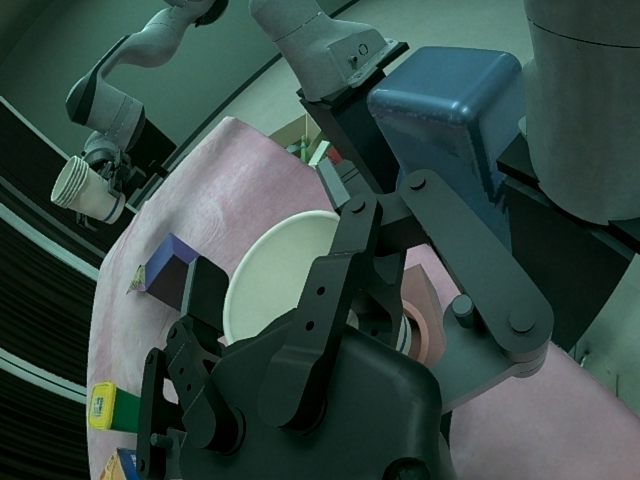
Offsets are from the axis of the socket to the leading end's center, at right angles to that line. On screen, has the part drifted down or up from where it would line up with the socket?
Down

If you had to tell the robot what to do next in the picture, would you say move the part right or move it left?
I'd say move it left.
